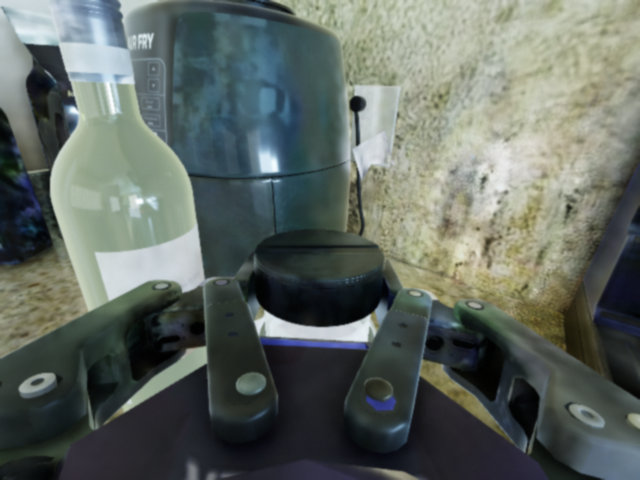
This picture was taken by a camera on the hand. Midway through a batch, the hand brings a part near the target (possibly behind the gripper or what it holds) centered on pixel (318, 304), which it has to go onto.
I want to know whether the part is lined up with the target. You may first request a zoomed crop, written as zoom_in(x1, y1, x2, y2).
zoom_in(230, 200, 420, 390)
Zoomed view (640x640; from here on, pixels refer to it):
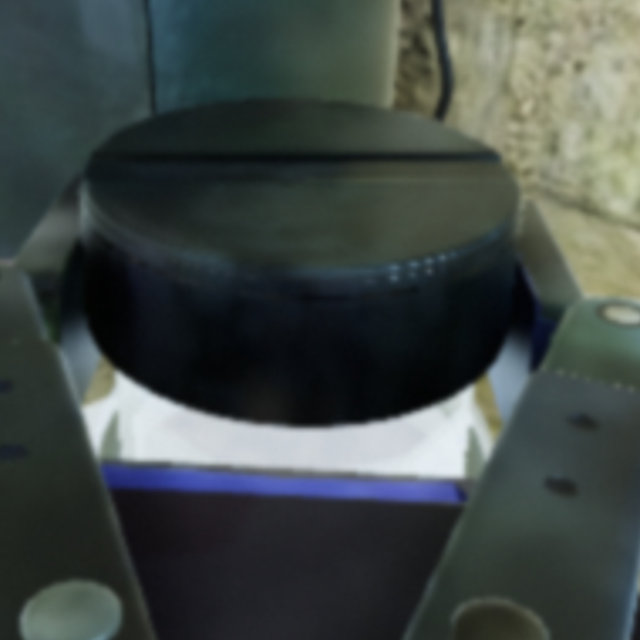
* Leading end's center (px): (297, 301)
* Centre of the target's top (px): (298, 352)
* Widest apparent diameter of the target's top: 362 px
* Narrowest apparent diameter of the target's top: 225 px
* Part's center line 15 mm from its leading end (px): (301, 197)
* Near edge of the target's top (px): (291, 485)
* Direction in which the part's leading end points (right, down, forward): [-0.04, 0.93, 0.35]
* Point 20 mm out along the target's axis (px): (304, 225)
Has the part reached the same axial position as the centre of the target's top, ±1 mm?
No
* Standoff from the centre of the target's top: 8 mm
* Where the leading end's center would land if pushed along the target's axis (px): (294, 351)
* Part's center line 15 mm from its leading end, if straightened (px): (302, 202)
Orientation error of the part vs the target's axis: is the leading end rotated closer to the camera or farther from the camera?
Closer
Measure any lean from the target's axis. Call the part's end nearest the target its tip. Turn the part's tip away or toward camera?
away
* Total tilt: 4.7 degrees
